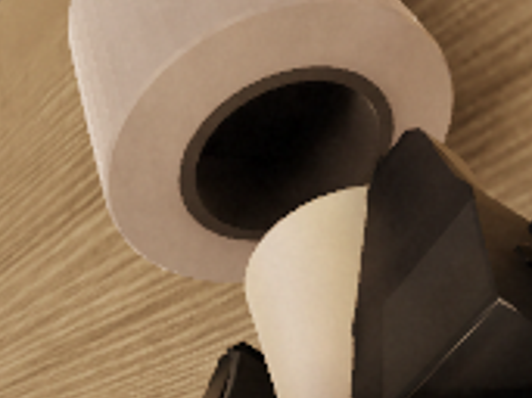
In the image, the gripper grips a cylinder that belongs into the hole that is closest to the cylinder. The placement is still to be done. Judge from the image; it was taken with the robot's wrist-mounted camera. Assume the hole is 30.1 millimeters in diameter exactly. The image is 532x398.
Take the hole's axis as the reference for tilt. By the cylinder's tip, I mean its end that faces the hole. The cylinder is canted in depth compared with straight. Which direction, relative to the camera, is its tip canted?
Away from the camera
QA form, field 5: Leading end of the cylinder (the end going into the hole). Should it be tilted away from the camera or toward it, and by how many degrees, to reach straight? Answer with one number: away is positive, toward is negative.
-6°
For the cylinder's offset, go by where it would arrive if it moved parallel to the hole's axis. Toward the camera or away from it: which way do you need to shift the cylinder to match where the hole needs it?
Toward
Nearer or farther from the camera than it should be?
farther
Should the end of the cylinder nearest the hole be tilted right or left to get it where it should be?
left
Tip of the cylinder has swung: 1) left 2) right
2
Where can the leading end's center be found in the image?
[346, 264]
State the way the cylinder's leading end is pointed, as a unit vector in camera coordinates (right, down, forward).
[-0.28, -0.52, 0.81]
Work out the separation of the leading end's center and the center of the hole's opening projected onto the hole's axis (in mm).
19.9 mm
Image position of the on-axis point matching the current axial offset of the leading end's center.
[341, 256]
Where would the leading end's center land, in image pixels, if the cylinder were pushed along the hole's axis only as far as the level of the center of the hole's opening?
[295, 170]
